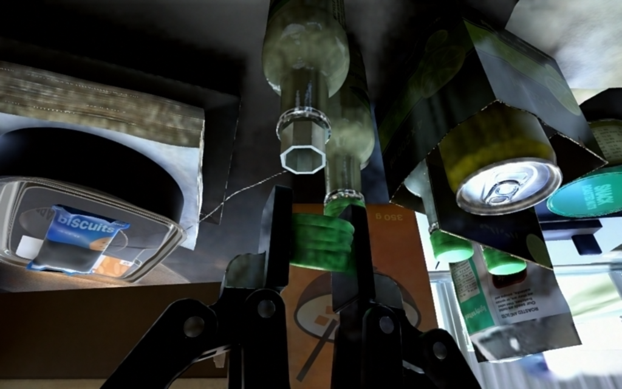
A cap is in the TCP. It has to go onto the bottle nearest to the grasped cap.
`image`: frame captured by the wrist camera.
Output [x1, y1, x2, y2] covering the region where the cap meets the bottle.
[220, 110, 420, 310]
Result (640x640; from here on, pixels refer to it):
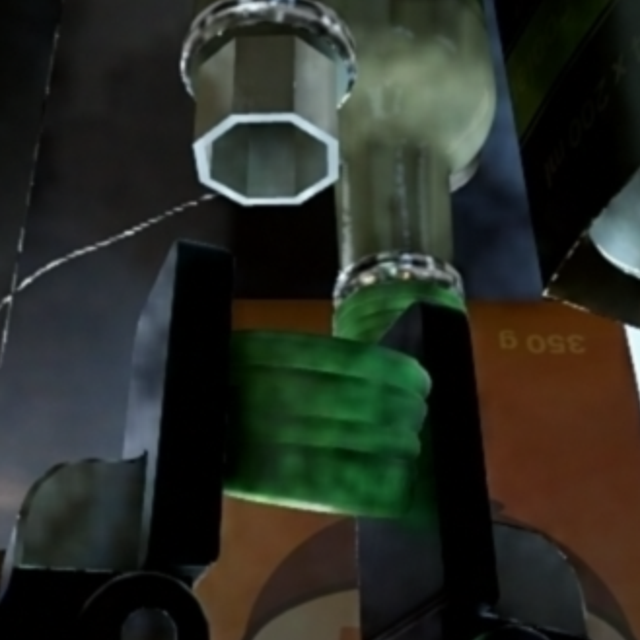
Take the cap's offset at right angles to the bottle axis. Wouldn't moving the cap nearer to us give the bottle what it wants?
No
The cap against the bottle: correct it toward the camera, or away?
away
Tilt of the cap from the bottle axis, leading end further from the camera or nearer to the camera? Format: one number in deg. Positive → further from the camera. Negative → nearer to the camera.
-20
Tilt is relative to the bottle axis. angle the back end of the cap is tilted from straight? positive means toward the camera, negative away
-20°
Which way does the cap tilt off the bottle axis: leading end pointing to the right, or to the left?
right
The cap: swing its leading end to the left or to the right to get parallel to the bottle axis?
left
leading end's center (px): (319, 351)
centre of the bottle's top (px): (267, 161)
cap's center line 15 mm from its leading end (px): (300, 483)
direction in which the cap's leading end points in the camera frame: [0.15, -0.96, 0.23]
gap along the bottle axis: 3.2 cm
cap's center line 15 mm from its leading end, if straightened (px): (320, 474)
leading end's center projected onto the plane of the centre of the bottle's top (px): (317, 138)
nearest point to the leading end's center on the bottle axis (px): (262, 370)
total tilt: 21 degrees
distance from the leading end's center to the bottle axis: 0.8 cm
